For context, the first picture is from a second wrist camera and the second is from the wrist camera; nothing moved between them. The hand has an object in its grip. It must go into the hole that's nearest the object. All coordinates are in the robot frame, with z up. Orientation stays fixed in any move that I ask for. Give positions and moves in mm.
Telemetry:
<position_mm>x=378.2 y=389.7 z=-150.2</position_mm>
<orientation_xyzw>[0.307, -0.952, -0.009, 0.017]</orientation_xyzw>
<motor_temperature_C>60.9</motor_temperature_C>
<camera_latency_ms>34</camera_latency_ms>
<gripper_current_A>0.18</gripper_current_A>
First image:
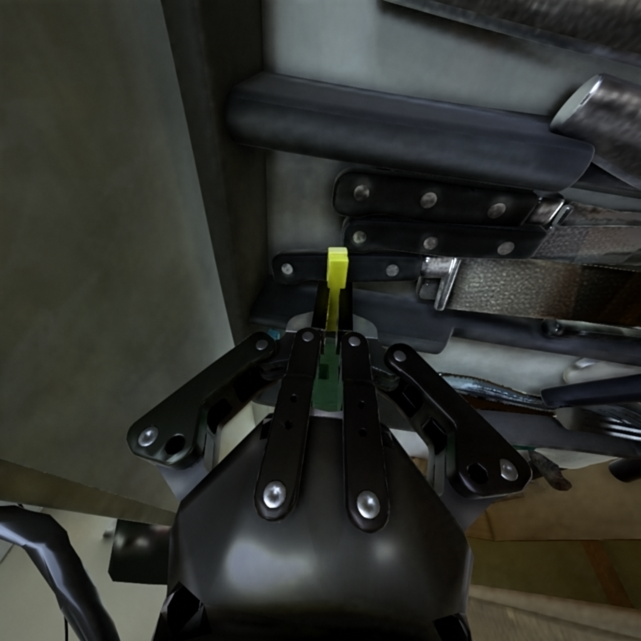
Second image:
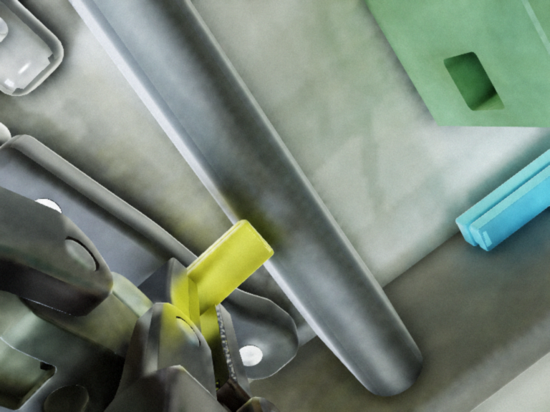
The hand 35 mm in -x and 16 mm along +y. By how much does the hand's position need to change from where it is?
x=-35.0 y=16.0 z=0.0
